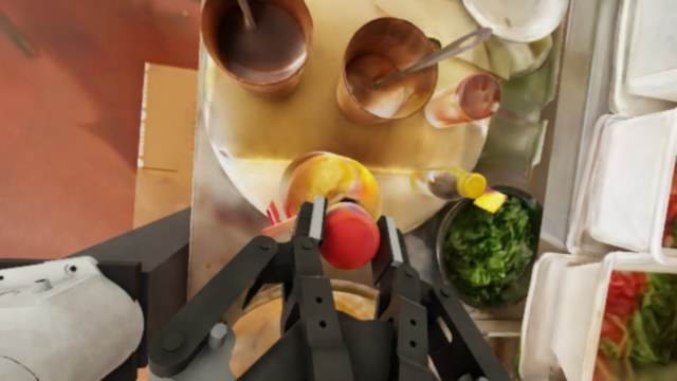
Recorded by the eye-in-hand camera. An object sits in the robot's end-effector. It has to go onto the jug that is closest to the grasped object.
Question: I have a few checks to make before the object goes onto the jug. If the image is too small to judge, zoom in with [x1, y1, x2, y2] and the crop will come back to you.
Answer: [270, 150, 400, 280]
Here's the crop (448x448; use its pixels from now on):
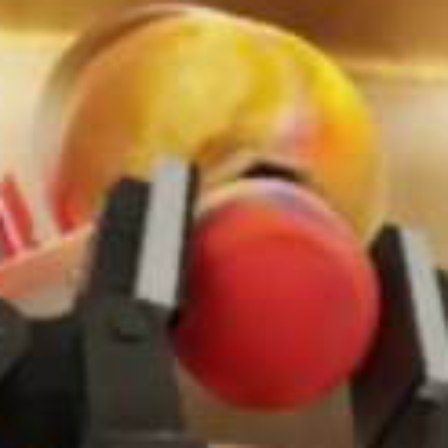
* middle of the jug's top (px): (270, 224)
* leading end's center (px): (255, 271)
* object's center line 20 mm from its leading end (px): (274, 312)
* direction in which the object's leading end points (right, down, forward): [-0.13, -0.20, 0.97]
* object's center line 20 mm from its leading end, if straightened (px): (278, 297)
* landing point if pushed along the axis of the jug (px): (225, 237)
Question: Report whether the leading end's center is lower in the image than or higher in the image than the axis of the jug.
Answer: lower
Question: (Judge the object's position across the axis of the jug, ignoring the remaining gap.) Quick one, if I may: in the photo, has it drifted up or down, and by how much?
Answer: Down, 3 mm
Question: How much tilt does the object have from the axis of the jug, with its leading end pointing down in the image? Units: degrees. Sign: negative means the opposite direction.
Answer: -7
